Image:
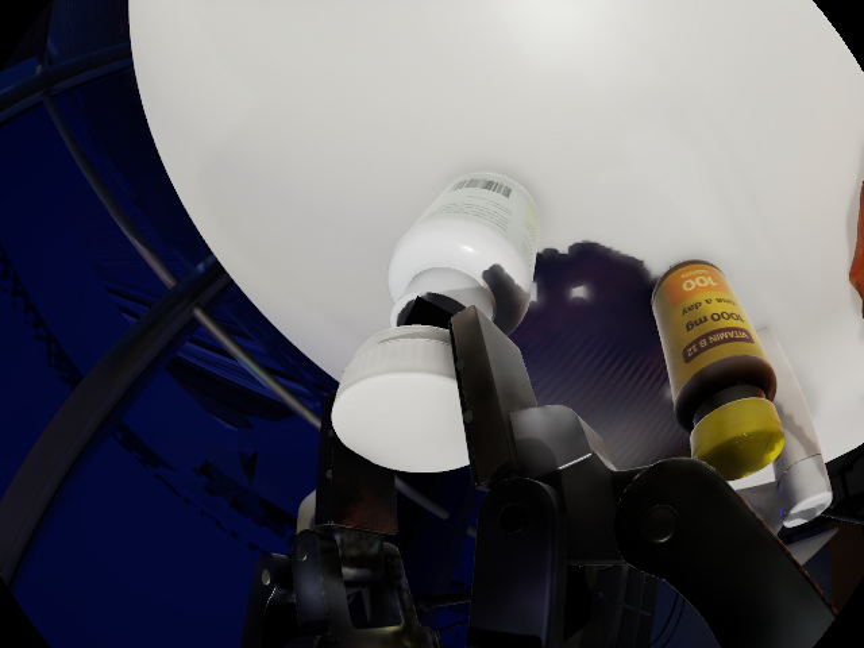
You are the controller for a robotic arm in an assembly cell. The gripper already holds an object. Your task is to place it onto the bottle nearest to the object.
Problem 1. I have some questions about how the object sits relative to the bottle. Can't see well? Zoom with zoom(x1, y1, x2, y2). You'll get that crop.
zoom(290, 170, 580, 460)
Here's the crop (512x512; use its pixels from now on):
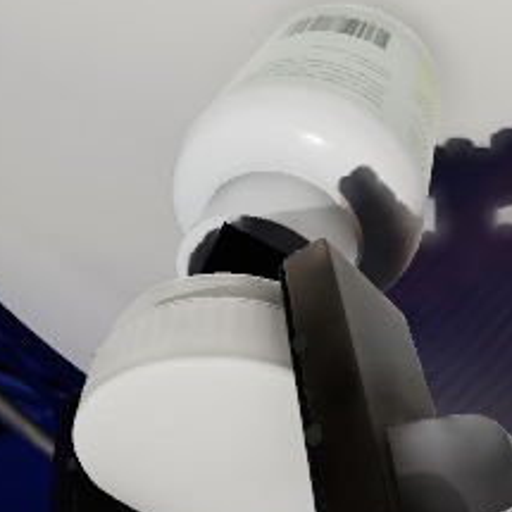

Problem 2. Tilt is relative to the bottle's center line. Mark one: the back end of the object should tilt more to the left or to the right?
left

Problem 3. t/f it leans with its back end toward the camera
true

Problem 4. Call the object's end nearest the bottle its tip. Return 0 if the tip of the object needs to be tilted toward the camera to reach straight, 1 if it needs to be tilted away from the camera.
0

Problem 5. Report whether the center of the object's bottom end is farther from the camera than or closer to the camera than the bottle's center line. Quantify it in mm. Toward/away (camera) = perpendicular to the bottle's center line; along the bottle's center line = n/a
closer, 7 mm

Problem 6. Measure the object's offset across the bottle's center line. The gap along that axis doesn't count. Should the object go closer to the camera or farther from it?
Farther

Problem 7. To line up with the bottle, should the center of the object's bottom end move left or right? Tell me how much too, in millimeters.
left, 2 mm
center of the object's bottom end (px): (229, 370)
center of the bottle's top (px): (256, 286)
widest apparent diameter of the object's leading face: 245 px
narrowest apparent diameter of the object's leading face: 168 px
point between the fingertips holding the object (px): (220, 355)
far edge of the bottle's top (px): (234, 336)
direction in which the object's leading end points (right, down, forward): [0.03, -0.61, 0.79]
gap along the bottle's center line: 25 mm
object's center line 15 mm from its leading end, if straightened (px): (191, 453)
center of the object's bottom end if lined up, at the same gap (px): (207, 390)
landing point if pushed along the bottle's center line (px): (277, 263)
